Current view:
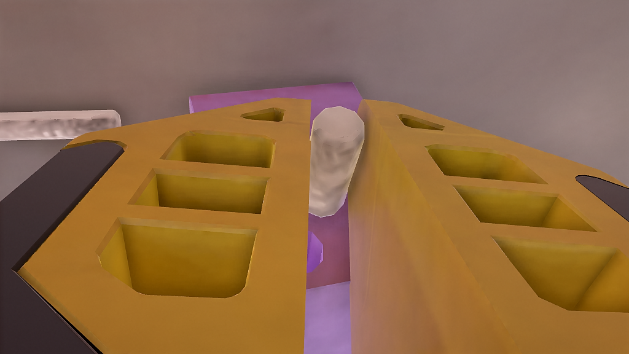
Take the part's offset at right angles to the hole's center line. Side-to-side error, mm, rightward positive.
3.8 mm
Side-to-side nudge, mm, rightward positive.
-3.8 mm
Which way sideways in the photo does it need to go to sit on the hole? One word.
left
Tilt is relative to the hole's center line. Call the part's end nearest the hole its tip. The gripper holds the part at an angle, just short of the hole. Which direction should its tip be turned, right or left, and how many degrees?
Right, 2 degrees
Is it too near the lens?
Yes
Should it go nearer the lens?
No
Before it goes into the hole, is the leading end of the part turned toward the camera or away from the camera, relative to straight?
away
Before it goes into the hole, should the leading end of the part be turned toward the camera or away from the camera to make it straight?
toward
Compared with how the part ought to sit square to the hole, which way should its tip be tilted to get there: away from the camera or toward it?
Toward it
